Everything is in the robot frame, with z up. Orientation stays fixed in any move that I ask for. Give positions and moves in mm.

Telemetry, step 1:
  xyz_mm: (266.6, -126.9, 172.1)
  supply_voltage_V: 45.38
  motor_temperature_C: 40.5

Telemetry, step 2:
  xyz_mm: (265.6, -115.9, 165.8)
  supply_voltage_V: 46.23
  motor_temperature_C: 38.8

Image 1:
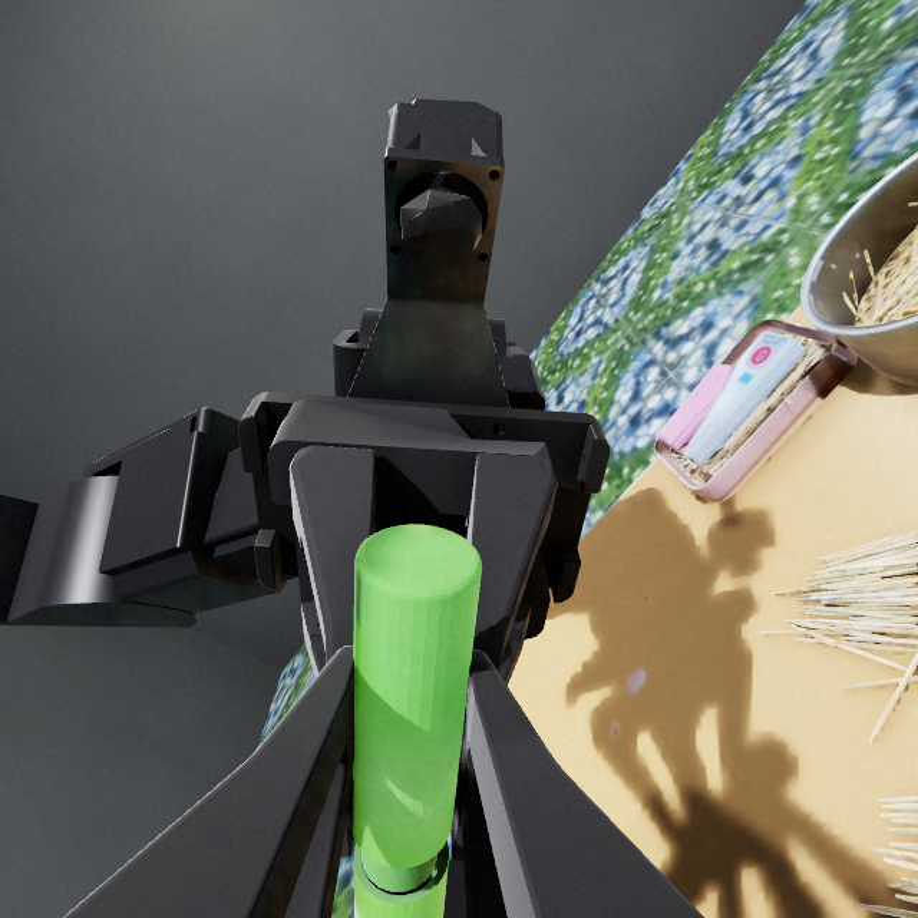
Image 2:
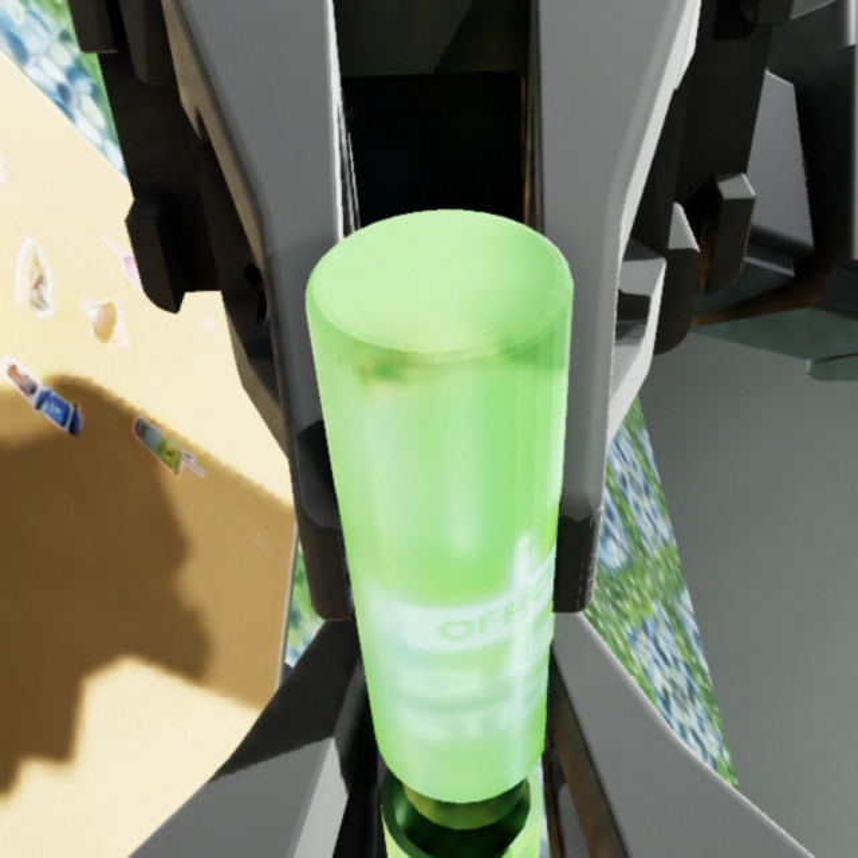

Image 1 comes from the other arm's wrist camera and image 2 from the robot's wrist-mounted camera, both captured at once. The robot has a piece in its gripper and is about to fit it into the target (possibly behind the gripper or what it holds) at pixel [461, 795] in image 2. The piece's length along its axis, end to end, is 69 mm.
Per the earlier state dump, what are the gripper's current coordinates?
(265.6, -115.9, 165.8)
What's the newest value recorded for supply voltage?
46.23 V
